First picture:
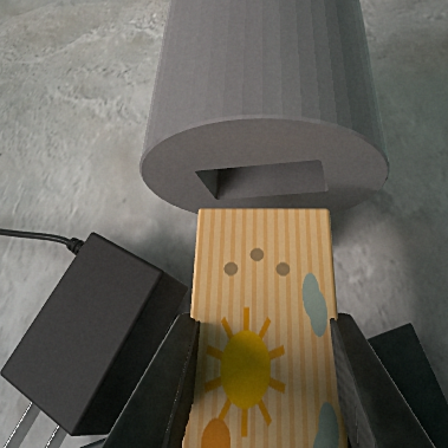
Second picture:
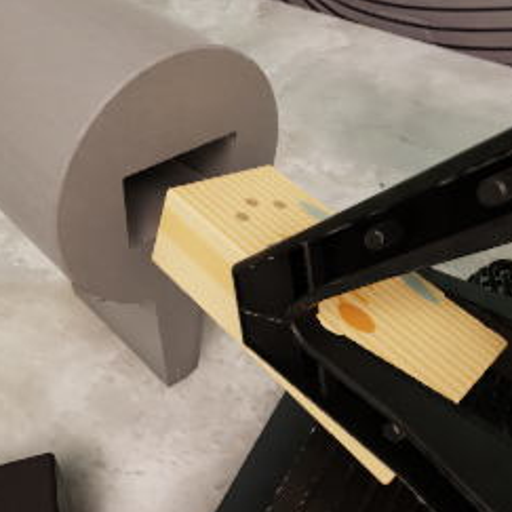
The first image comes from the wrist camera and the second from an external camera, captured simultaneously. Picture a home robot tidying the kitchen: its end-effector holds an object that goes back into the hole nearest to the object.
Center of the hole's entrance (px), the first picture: (263, 181)
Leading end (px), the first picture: (263, 217)
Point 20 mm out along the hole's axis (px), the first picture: (263, 268)
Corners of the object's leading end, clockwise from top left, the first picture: (198, 207), (329, 207), (321, 227), (206, 226)
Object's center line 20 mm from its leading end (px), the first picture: (263, 315)
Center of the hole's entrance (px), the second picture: (184, 189)
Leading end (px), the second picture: (212, 209)
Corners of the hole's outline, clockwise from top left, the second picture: (122, 178), (237, 130), (232, 197), (129, 250)
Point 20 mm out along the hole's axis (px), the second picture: (250, 236)
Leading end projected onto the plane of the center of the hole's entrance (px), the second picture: (184, 189)
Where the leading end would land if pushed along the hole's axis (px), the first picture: (263, 181)
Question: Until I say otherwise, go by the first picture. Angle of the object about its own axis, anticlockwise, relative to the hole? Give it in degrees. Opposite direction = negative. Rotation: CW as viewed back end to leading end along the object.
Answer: -12
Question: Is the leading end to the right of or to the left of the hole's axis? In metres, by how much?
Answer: 0.000 m
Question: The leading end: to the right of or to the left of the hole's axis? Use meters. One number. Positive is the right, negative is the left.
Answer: 0.000
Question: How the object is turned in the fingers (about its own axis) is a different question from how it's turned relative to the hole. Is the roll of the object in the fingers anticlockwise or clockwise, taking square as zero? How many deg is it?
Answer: 1 degree anticlockwise
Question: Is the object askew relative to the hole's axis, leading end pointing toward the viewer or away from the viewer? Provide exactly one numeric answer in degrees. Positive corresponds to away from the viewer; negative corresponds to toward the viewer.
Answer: -5
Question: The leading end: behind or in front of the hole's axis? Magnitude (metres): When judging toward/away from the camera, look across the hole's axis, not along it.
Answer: 0.000 m
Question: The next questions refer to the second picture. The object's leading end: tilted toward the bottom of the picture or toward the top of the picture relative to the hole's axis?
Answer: Up
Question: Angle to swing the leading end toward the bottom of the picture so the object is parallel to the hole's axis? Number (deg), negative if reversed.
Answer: +4
